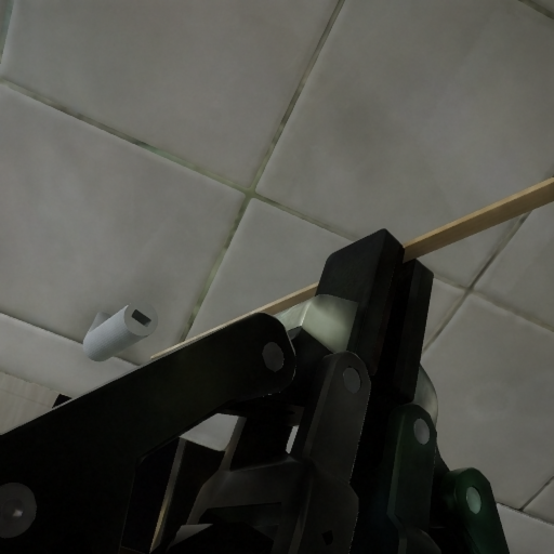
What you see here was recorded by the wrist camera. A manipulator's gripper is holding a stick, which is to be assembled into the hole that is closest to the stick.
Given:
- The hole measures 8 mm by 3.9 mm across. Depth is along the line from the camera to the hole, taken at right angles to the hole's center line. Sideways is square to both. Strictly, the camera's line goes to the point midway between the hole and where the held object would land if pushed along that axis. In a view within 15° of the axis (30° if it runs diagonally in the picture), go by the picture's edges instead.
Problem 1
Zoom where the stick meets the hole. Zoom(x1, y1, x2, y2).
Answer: zoom(80, 270, 240, 430)
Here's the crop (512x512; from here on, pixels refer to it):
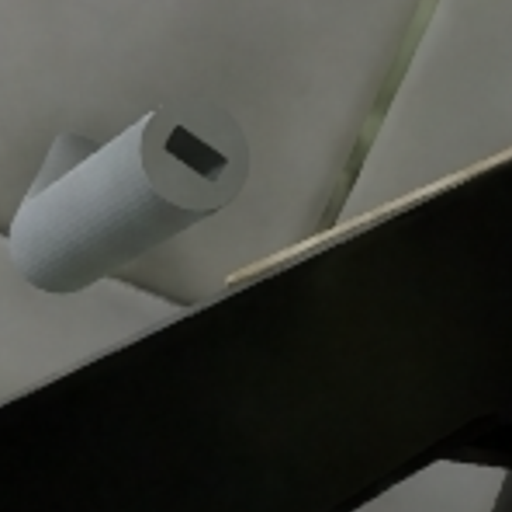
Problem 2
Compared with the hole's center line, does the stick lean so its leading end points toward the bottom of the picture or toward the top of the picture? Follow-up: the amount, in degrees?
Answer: Hard to tell from this view: probably between 25° up and 15° down. I'd look again from closer, or from another side.
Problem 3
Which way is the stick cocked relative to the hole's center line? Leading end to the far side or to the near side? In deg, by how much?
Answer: Unclear from this view: somewhere between 27° to the near side and 13° to the far side. A closer look or another angle would help.
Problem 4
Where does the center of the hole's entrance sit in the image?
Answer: (195, 153)
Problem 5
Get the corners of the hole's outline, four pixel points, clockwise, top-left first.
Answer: (177, 123), (228, 159), (214, 184), (162, 147)
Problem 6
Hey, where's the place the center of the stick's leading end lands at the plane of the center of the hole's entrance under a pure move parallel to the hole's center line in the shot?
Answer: (235, 292)
